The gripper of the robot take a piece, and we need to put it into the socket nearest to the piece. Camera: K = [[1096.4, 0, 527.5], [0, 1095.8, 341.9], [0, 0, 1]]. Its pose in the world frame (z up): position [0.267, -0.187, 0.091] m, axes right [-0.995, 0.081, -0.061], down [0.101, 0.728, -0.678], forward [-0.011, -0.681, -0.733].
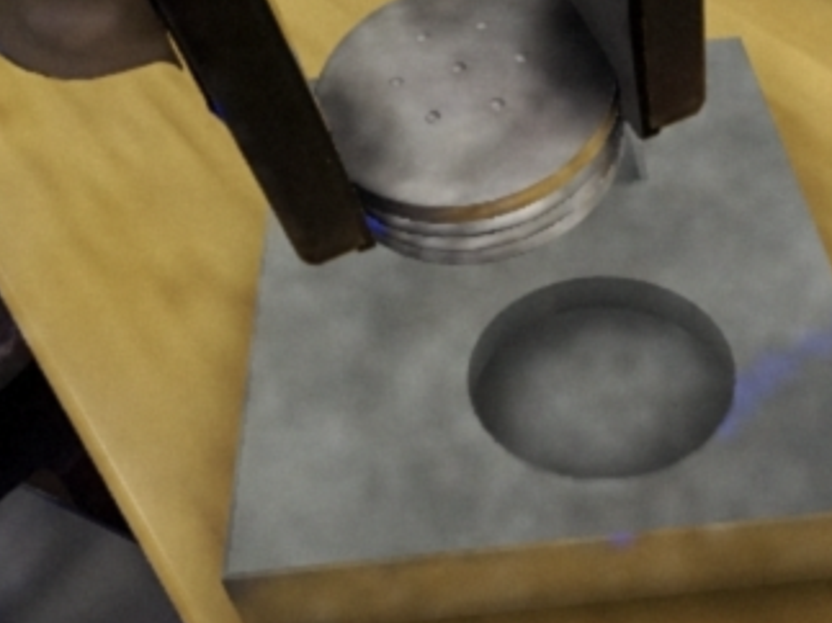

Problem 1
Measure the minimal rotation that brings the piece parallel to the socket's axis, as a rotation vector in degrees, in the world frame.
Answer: [12, -5, 0]

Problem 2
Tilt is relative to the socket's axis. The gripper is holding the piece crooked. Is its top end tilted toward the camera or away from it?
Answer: toward

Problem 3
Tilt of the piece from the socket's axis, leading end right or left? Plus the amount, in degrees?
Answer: Right, 5°

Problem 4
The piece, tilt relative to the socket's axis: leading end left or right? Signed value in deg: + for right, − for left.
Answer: 5

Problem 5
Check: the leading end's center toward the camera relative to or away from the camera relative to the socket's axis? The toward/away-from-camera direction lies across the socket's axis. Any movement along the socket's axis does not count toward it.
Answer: Toward

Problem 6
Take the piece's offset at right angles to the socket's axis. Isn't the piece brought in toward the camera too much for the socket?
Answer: Yes

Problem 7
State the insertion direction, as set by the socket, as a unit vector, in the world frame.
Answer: [0.00, 0.00, -1.00]

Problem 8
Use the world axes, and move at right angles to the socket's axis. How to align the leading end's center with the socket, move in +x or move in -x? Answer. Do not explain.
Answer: -x
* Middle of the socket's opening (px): [600, 369]
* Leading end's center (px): [477, 142]
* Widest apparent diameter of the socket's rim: 268 px
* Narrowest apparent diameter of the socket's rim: 202 px
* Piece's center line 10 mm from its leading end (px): [458, 73]
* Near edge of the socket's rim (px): [612, 479]
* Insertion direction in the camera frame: [0.06, 0.68, 0.73]
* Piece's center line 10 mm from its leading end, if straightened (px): [467, 57]
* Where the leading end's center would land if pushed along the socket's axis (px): [508, 405]
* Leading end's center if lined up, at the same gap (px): [595, 103]
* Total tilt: 13°
